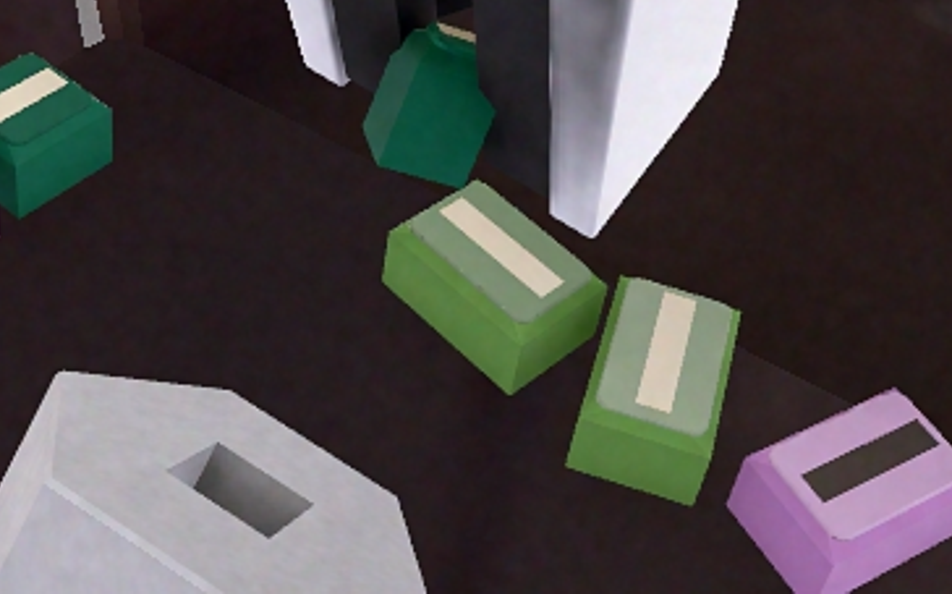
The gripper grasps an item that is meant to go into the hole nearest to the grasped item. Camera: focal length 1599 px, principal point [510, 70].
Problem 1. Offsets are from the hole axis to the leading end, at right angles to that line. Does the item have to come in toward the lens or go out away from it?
out
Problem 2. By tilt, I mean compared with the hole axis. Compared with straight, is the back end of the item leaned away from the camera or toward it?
Toward the camera
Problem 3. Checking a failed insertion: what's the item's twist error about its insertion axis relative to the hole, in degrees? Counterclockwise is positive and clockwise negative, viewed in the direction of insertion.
34.6°
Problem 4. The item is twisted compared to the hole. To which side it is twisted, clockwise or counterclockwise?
Counterclockwise
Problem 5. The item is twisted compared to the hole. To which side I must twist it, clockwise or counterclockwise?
Clockwise
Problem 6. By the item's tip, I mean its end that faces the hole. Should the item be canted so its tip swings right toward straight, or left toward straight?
Left
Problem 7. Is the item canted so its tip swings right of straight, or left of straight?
Right
